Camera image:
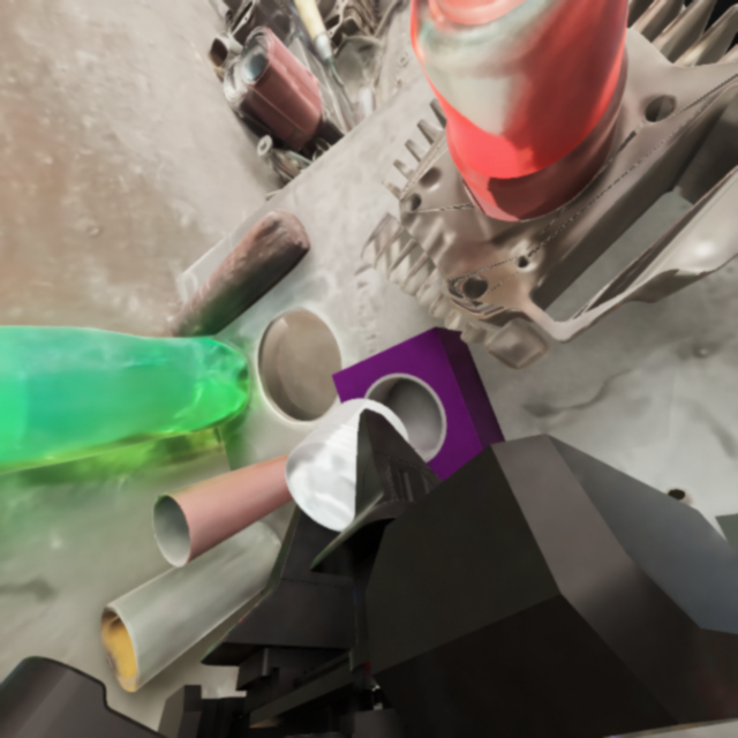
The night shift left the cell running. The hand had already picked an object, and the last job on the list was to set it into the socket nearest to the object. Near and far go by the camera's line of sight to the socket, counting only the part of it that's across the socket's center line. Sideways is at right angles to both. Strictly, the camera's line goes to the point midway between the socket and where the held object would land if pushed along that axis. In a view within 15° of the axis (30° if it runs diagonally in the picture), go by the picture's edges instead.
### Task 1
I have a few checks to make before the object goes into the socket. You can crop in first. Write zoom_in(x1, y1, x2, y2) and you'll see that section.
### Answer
zoom_in(240, 330, 500, 590)
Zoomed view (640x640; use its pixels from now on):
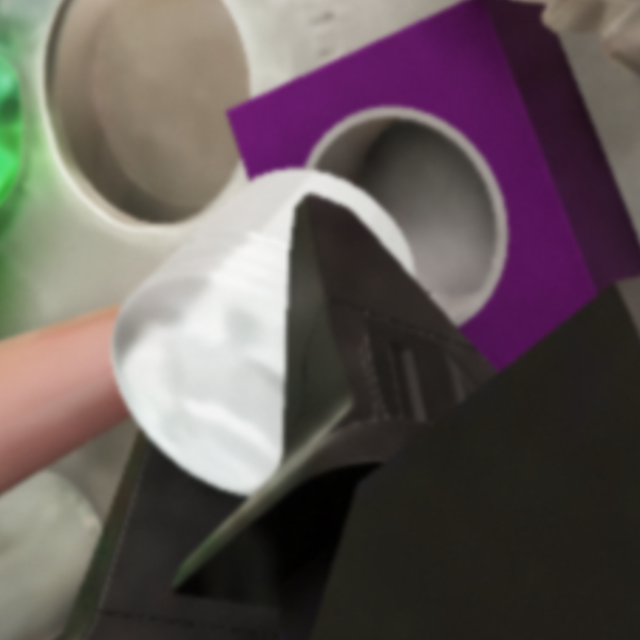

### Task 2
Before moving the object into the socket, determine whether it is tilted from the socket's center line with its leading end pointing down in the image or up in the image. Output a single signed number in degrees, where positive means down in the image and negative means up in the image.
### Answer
-18

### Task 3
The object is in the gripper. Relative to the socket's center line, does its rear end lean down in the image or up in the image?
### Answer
down

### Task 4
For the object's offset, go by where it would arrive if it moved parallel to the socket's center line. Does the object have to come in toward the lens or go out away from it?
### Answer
in

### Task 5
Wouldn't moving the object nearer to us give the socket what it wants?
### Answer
Yes

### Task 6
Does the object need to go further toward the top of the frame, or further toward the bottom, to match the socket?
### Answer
Further toward the top

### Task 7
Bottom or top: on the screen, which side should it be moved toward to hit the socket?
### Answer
top

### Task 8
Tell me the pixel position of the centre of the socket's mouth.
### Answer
(394, 222)

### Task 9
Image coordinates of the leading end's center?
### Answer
(314, 264)

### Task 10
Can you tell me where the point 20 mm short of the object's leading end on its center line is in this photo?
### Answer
(276, 317)

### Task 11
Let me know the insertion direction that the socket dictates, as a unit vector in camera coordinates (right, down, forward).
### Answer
[0.52, -0.05, 0.85]

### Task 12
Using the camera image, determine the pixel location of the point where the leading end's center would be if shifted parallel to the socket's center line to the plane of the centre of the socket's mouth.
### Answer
(345, 250)

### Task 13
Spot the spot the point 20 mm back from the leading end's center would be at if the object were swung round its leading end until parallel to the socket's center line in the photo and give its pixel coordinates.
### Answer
(259, 288)

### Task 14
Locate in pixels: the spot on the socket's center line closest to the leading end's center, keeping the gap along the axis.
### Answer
(365, 234)
